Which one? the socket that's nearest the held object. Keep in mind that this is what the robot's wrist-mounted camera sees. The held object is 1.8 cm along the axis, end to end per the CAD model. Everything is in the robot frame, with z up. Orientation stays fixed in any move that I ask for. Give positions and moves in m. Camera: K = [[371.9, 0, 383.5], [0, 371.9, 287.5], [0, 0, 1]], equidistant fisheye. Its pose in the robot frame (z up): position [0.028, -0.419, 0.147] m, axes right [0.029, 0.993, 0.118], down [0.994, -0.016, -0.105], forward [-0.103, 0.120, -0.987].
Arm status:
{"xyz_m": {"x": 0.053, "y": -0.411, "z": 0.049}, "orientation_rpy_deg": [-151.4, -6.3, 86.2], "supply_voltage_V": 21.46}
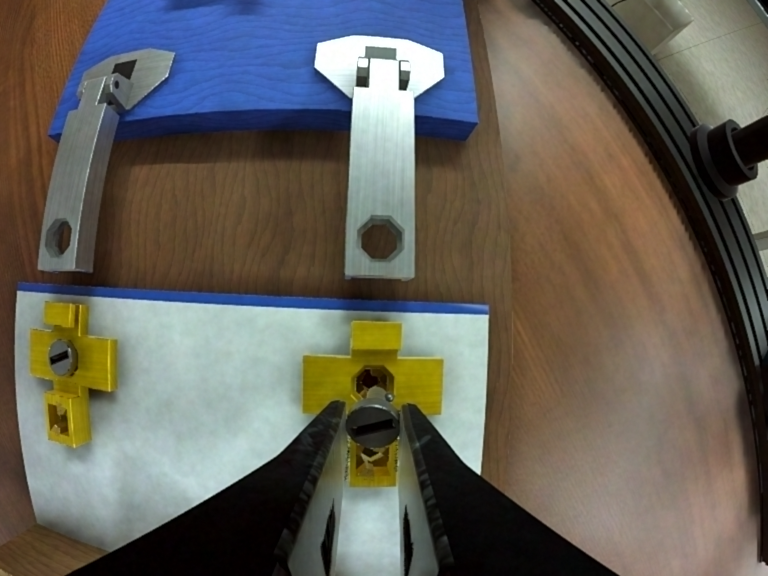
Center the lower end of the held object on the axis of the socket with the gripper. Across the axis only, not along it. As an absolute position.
{"x": 0.053, "y": -0.411, "z": 0.049}
